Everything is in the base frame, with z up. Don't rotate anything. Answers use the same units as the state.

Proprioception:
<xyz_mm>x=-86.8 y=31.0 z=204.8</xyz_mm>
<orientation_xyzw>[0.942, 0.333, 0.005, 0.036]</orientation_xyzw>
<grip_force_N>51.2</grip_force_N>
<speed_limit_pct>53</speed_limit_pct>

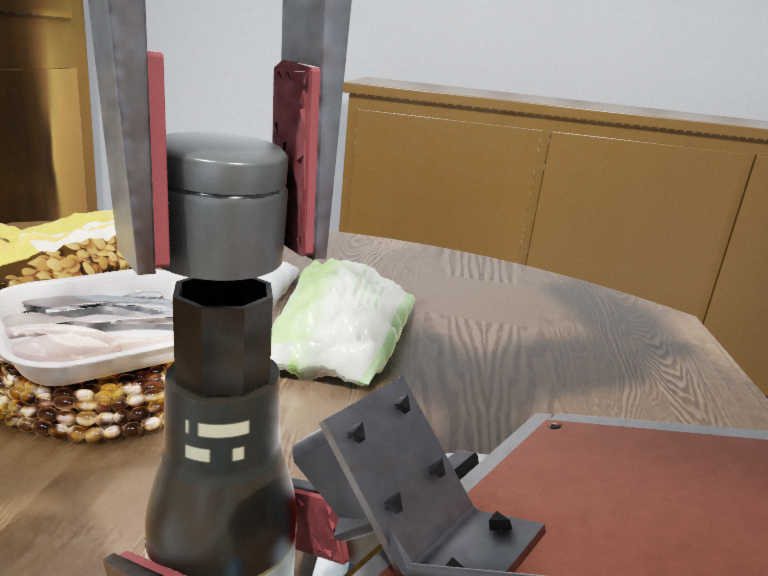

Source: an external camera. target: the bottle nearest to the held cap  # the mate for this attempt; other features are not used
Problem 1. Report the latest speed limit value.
53%
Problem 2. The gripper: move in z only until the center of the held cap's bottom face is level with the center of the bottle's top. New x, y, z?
x=-86.8 y=31.0 z=194.8
